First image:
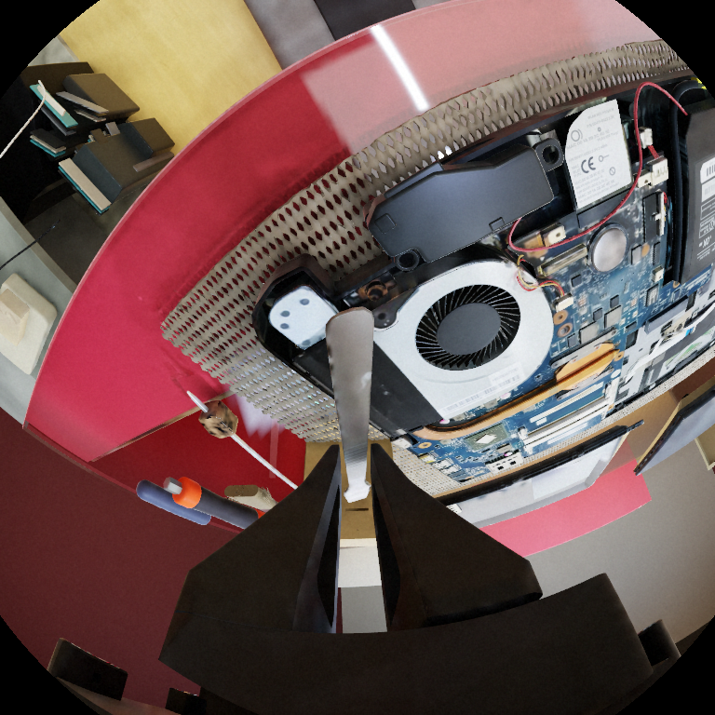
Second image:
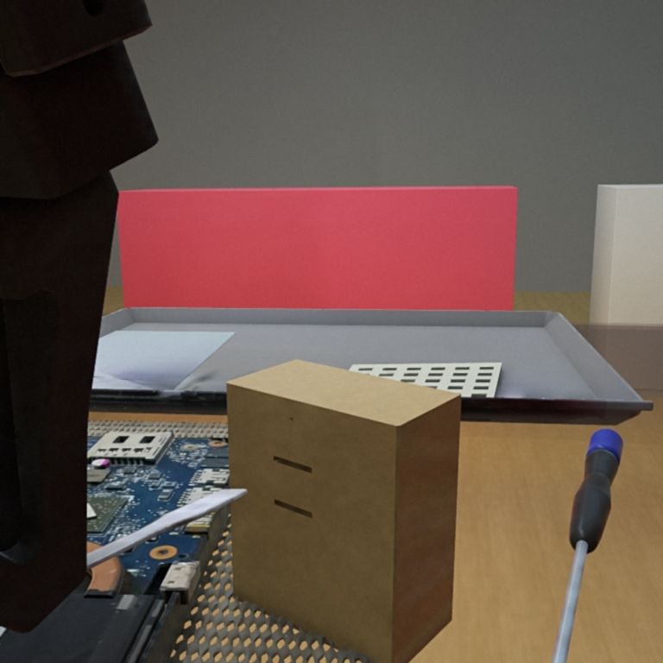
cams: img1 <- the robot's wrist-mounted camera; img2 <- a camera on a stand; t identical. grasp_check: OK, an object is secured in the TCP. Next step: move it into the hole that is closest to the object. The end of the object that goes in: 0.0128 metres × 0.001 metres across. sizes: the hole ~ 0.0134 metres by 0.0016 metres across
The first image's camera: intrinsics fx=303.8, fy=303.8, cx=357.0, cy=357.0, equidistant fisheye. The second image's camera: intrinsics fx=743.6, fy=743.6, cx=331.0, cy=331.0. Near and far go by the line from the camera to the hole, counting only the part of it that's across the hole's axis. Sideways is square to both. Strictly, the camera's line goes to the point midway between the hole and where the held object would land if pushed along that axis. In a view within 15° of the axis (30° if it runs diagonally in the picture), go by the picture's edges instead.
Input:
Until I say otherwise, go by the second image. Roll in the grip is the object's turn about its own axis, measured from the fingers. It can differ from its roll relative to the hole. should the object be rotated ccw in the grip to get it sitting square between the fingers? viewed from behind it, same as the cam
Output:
no

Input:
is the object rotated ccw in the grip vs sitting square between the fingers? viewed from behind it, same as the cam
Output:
yes

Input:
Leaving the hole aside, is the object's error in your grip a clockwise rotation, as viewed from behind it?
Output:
No

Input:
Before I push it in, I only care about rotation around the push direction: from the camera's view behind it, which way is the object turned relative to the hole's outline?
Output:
Counterclockwise

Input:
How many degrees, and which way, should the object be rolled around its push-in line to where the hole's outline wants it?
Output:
18° clockwise.
